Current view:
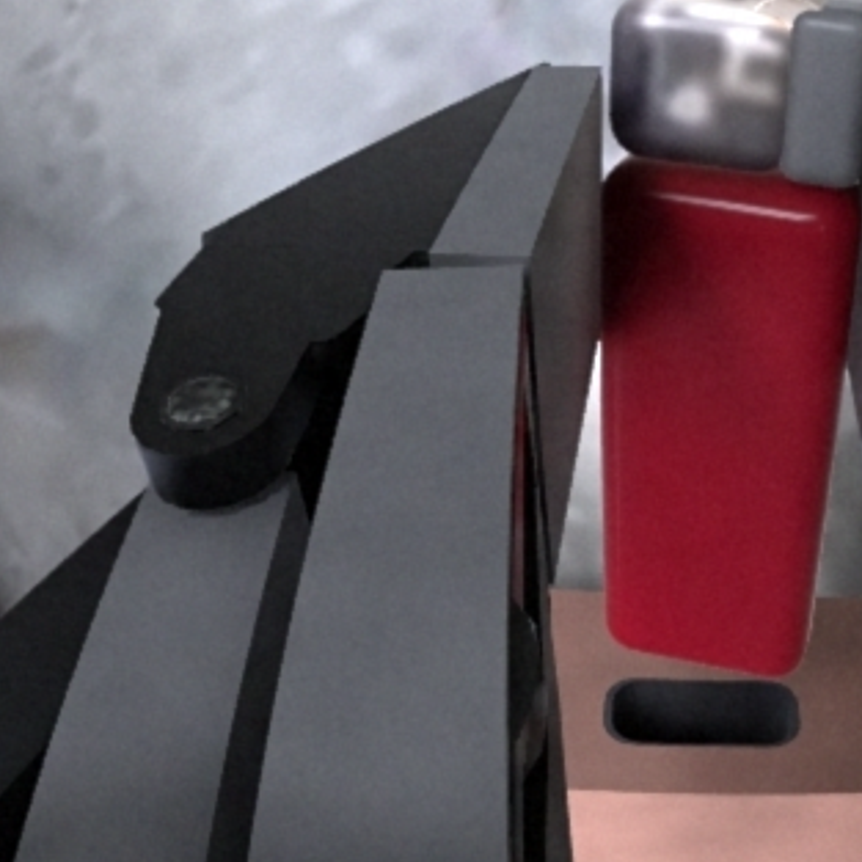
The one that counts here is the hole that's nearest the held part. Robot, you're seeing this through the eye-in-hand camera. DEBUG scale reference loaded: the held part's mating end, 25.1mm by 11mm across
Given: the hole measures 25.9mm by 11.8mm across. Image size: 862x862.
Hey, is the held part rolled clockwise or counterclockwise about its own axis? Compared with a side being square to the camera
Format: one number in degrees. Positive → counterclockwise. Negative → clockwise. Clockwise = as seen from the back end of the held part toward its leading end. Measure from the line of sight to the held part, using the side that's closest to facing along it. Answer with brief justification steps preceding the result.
Across its leading end, its midline runs from [617, 627] to [796, 664]
Square to the camera, that would run from [614, 639] to [797, 651]
So it's rolled about 11° clockwise
Answer: -11
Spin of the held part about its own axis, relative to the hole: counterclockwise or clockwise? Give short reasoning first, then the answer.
Across its leading end, its midline runs from [617, 627] to [796, 664]
Matched to the hole, that would run from [613, 643] to [797, 648]
So it's rolled about 14° clockwise
Answer: Clockwise
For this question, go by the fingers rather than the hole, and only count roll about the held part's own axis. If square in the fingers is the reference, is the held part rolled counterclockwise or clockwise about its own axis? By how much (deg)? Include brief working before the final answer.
Across its leading end, its midline runs from [617, 627] to [796, 664]
Square in the fingers, that would run from [613, 642] to [797, 649]
So it's rolled about 13° clockwise
Answer: 13 deg clockwise
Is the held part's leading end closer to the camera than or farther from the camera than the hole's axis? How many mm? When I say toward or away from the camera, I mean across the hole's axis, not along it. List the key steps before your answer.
Leading end at [706, 646], hole at [701, 712]
Gap along the axis ≈ 20.7 mm
Pushed straight in, it lands at [701, 746]
Its miss has a component of 34.3 px closer to the camera
Scale that way ≈ 5.39 px/mm
Offset = 34.3 / 5.39 = 6.4 mm
Answer: 6.4 mm closer
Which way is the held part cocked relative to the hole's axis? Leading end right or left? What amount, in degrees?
1 deg left
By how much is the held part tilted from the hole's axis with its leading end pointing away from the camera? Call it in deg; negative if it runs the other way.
-1
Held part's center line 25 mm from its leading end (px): [716, 488]
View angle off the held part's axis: 44 deg
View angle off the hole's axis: 40 deg
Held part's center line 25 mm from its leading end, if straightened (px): [713, 490]
